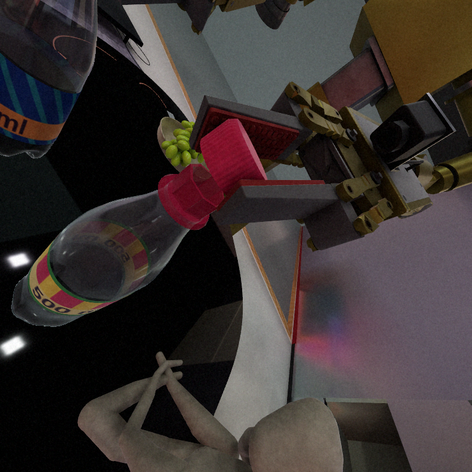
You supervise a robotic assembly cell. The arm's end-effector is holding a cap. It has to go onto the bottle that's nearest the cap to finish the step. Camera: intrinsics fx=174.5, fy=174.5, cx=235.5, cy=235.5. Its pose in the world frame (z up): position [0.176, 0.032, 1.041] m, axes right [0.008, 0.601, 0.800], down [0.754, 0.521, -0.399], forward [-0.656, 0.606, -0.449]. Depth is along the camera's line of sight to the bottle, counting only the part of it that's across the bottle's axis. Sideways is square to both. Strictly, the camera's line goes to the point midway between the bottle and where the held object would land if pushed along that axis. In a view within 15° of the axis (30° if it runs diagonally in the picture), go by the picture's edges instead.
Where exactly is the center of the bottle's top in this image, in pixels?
(208, 185)
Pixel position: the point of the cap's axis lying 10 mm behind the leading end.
(241, 159)
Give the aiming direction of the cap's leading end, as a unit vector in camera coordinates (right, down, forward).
[-0.86, 0.38, 0.35]
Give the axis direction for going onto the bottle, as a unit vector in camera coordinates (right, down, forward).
[-0.80, 0.40, 0.45]
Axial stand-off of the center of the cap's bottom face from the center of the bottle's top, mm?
10 mm
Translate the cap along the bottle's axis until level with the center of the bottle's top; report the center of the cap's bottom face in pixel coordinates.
(205, 183)
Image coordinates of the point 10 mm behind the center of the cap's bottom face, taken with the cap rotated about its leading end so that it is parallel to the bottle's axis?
(240, 158)
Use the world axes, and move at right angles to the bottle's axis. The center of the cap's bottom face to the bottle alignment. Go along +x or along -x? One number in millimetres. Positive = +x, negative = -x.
-1
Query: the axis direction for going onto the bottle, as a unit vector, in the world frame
[0.00, 0.00, -1.00]
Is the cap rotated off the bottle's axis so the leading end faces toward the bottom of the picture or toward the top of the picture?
Up
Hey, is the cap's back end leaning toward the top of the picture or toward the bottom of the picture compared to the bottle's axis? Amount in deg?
4.4° down
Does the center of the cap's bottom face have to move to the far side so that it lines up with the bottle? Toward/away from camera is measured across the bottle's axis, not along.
Yes
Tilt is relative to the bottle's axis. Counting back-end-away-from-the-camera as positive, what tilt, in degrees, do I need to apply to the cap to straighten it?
-4.7 degrees
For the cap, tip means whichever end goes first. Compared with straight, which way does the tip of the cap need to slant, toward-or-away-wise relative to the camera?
Away from the camera
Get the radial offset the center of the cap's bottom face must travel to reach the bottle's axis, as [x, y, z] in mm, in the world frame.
[-1.2, 2.1, 0.0]
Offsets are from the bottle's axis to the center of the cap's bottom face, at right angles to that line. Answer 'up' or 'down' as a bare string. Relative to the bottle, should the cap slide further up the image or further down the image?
down
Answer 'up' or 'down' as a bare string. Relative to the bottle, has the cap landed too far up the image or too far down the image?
up
